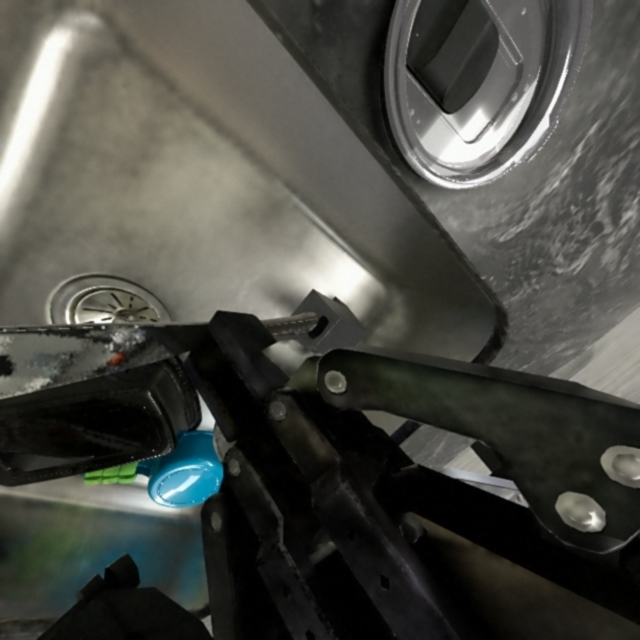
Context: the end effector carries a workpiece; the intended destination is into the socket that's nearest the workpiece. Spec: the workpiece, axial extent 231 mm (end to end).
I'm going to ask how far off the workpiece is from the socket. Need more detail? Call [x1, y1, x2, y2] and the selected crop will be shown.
[220, 250, 360, 390]
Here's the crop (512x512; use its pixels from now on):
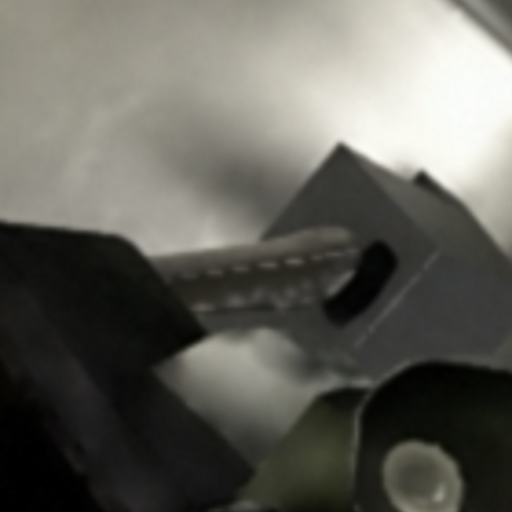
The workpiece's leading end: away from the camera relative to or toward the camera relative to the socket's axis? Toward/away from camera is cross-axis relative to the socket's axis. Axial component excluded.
Toward
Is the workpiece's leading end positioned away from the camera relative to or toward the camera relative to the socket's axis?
Toward
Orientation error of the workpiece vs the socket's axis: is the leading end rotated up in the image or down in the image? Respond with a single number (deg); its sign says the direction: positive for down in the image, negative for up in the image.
-9
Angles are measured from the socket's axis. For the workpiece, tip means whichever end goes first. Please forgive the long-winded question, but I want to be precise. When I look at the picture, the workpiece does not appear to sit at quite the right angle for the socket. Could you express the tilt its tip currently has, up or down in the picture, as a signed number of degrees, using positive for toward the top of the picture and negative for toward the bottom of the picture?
+9°
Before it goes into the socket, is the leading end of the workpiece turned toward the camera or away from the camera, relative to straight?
away
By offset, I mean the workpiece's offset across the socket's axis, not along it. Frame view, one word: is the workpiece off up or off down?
up
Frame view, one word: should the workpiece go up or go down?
down
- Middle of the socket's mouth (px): (359, 284)
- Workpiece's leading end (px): (338, 266)
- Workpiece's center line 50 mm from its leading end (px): (244, 277)
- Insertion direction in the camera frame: [0.56, 0.24, 0.79]
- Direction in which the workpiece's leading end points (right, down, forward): [0.31, -0.03, 0.95]
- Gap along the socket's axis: 12.2 mm
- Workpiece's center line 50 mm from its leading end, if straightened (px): (182, 206)
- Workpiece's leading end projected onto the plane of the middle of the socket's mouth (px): (368, 277)
